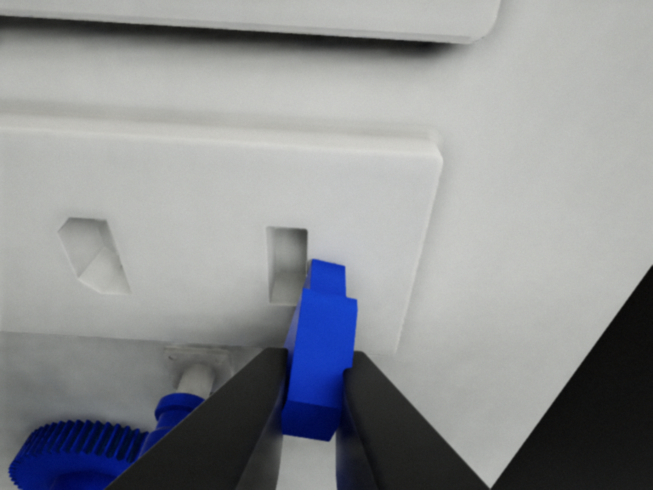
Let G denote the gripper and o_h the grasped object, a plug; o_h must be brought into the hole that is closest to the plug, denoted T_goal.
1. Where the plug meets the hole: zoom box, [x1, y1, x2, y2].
[120, 160, 450, 490]
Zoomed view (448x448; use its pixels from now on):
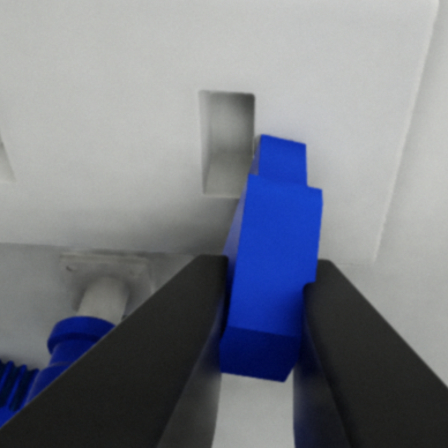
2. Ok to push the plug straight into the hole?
Not yet. Twist the plug 13° counterclockwise, as seen from its back end. Shift the plug 6.4 mm left and 5.4 mm closer to the camera. Then slide it straight in.
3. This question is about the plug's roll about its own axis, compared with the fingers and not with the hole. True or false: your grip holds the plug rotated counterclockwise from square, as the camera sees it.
False
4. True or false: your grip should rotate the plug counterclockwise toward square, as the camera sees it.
True
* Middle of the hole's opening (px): [226, 149]
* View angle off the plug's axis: 45°
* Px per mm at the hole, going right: 7.1
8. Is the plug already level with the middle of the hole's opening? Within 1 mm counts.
Yes
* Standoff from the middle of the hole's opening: 0.5 mm
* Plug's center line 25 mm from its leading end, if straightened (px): [254, 345]
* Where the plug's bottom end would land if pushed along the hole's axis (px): [267, 182]
